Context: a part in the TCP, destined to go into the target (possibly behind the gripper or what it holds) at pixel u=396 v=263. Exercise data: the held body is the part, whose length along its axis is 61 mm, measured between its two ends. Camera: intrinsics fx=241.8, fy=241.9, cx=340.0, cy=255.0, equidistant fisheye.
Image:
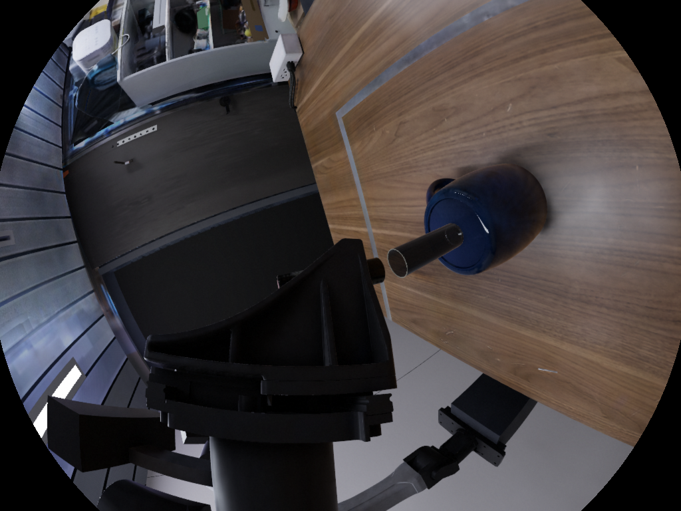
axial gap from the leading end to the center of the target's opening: 9.5 mm
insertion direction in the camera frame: [0.87, -0.35, 0.36]

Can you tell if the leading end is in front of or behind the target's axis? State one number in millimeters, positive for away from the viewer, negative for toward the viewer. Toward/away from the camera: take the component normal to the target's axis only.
+6.5

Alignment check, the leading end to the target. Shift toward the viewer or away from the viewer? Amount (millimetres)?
6.5 mm toward

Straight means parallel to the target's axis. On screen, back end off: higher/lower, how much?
Higher, 11°
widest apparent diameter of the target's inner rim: 29 px
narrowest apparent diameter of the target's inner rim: 16 px
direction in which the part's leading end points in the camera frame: [0.93, -0.18, 0.31]
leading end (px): (379, 270)
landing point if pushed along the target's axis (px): (391, 264)
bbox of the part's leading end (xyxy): [373, 257, 385, 282]
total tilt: 11°
